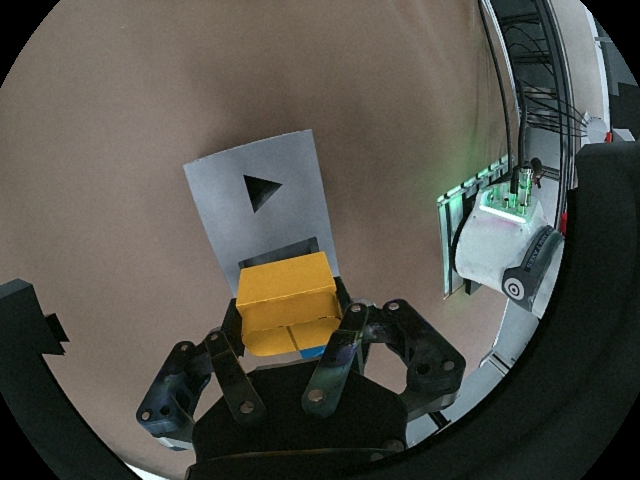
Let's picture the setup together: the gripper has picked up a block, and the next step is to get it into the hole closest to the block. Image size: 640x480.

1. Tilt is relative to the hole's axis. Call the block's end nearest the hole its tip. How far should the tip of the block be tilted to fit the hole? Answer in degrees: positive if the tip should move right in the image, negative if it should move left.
-12°

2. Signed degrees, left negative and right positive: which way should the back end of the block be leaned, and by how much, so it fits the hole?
+12°

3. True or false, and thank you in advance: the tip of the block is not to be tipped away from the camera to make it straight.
False

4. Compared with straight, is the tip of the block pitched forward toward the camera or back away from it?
The tip is pitched forward toward the camera.
